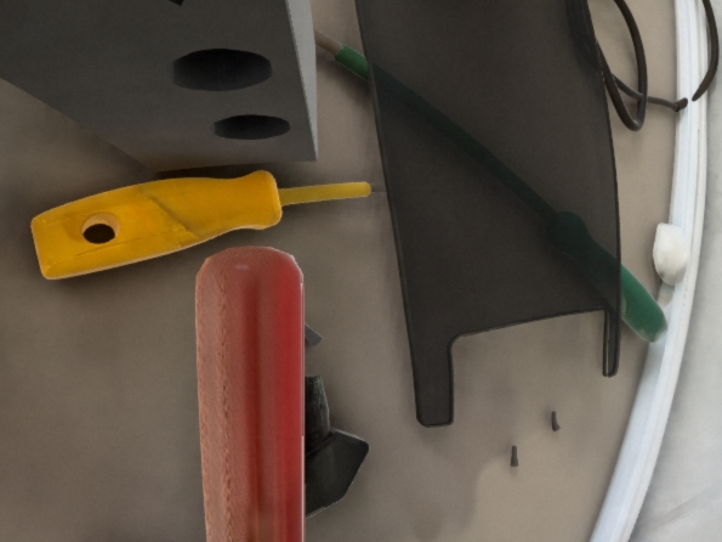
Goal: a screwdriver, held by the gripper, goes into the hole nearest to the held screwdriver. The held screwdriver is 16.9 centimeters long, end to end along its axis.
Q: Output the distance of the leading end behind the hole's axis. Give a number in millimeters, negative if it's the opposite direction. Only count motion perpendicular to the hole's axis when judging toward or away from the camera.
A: -4.7
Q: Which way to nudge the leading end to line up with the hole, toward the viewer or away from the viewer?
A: away
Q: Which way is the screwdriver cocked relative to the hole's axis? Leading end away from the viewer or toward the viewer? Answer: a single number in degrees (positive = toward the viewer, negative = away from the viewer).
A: 0
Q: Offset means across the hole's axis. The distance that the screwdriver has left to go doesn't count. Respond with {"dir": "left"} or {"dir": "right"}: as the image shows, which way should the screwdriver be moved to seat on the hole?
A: {"dir": "left"}
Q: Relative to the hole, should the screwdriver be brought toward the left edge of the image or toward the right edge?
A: It should be brought toward the left edge.
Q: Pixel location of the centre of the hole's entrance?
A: (219, 71)
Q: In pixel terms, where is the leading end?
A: (249, 246)
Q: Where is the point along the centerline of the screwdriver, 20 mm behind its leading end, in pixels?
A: (251, 365)
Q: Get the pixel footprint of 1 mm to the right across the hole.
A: 5.6
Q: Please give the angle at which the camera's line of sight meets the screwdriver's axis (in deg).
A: 84
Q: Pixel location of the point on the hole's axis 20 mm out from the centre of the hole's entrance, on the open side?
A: (218, 172)
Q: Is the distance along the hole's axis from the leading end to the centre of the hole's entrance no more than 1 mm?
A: no
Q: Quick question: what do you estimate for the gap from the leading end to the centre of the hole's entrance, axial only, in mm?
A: 34.1
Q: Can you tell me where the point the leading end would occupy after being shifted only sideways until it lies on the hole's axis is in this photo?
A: (218, 249)
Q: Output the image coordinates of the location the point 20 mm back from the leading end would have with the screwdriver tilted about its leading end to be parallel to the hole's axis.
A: (251, 365)
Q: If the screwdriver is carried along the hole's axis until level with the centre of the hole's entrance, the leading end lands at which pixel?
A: (249, 60)
